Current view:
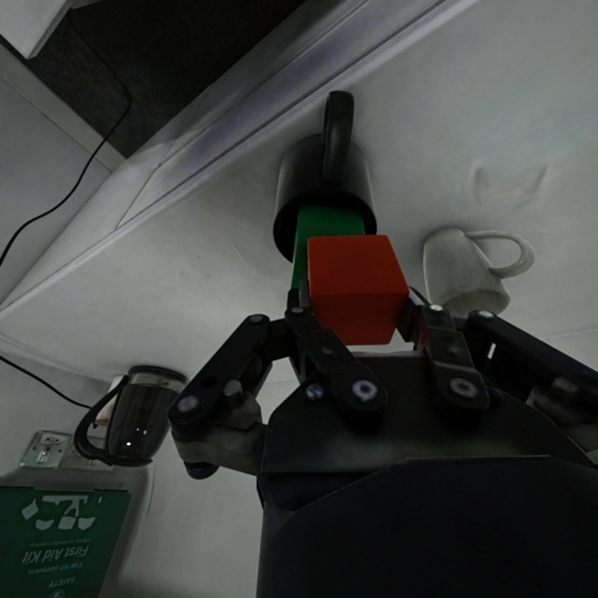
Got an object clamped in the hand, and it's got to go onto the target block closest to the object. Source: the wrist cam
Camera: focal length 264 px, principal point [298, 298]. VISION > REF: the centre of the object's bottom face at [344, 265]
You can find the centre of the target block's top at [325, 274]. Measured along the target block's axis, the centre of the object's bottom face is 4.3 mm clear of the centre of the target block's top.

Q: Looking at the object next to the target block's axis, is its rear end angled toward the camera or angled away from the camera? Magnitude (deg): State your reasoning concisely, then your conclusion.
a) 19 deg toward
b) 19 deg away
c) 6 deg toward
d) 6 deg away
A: Leading end at [344, 265]
50 mm back along its center line: [354, 323]
If it were straight, that would be at [348, 328]
The difference has a component of 4.6 px toward the camera
At about 0.87 px/mm, that's 4.6 / 0.87 = 5.3 mm
Its rear end leans asin(5.3 / 50) = 6° that way, so its leading end points away from the camera
Answer: c
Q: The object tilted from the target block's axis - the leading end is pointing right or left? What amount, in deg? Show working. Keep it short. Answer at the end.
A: Leading end at [344, 265]
50 mm back along its center line: [354, 323]
If it were straight, that would be at [348, 328]
The difference has a component of 5.8 px right
At about 1.78 px/mm, that's 5.8 / 1.78 = 3.3 mm
Its rear end leans asin(3.3 / 50) = 4° that way, so its leading end points left
Answer: 4 deg left
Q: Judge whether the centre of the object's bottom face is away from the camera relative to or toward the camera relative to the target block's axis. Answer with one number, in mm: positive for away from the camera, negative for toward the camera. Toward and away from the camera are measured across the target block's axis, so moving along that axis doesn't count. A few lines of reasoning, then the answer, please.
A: Leading end at [344, 265], target block at [325, 274]
Gap along the axis ≈ 4.3 mm
Pushed straight on, it lands at [343, 260]
Its miss has a component of 13.3 px toward the camera
Scale that way ≈ 0.93 px/mm
Offset = 13.3 / 0.93 = 14.3 mm
Answer: -14.3
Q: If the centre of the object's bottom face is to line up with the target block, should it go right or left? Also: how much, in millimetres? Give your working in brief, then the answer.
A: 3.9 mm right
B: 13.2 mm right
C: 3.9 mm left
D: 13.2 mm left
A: Leading end at [344, 265], target block at [325, 274]
Gap along the axis ≈ 4.3 mm
Pushed straight on, it lands at [343, 260]
Its miss has a component of 18.4 px right
Scale that way ≈ 1.39 px/mm
Offset = 18.4 / 1.39 = 13.2 mm
Answer: D
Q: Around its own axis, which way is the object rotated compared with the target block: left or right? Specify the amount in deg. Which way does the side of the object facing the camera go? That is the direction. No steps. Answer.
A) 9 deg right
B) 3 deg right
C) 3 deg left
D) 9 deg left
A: D
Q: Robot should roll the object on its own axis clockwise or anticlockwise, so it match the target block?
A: clockwise
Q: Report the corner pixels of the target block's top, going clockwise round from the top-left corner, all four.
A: [296, 246], [369, 255], [349, 297], [290, 291]
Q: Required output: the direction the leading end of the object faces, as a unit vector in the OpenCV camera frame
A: [0.00, -0.74, 0.67]
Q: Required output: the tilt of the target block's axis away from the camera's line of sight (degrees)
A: 49
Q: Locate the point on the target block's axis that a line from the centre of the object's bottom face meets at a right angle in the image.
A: [326, 279]
